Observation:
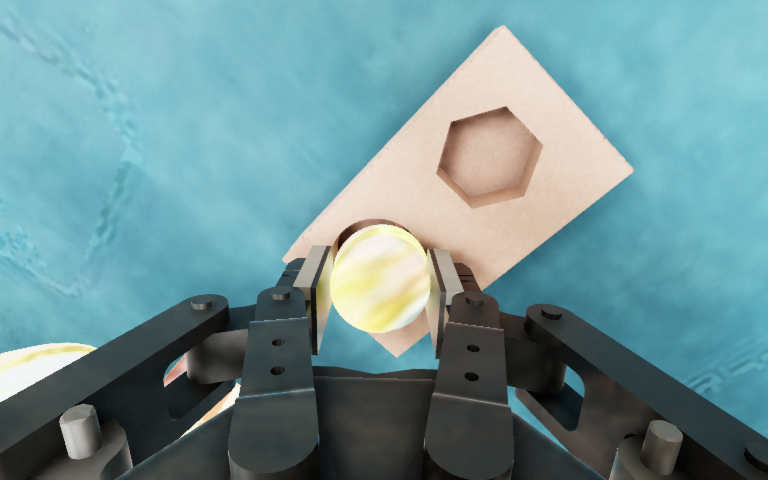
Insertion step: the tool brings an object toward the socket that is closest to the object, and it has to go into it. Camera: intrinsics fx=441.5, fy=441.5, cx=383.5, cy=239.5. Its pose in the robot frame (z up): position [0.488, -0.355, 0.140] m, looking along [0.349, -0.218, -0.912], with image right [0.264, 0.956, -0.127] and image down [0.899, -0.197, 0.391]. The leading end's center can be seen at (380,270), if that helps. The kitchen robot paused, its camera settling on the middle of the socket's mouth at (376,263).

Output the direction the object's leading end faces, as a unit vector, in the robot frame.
[0.19, -0.17, -0.97]
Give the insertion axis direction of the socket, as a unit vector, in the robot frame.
[0.00, 0.00, -1.00]
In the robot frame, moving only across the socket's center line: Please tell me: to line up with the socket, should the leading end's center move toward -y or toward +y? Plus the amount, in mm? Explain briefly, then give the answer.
Move to the right ≈ -2.2 mm, along [0.52, 0.86, 0.00]
Move away from the viewer ≈ -0.2 mm, along [0.86, -0.52, 0.00]
y: -2.2 × 0.86 + -0.2 × -0.52 = -1.8 mm
Answer: 1.8 mm -y
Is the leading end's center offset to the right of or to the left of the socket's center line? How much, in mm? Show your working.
Leading end at (380,270), socket at (376,263)
Gap along the axis ≈ 3.9 mm
Pushed straight in, it lands at (381,265)
Its miss has a component of 5.8 px to the right
Scale that way ≈ 2.62 px/mm
Offset = 5.8 / 2.62 = 2.2 mm
Answer: 2.2 mm right
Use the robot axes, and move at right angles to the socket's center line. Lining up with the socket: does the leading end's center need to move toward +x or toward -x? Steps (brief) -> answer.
Move to the right ≈ -2.2 mm, along [0.52, 0.86, 0.00]
Move away from the viewer ≈ -0.2 mm, along [0.86, -0.52, 0.00]
x: -2.2 × 0.52 + -0.2 × 0.86 = -1.3 mm
Answer: -x
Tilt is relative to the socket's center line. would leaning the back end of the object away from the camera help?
yes
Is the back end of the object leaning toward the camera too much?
Yes
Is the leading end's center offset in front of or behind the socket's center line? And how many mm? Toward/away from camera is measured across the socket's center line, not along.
0.2 mm behind
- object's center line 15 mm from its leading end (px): (379,280)
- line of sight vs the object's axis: 14°
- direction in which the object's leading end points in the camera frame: [0.01, -0.17, 0.99]
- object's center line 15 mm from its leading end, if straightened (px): (374,289)
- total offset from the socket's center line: 2.2 mm
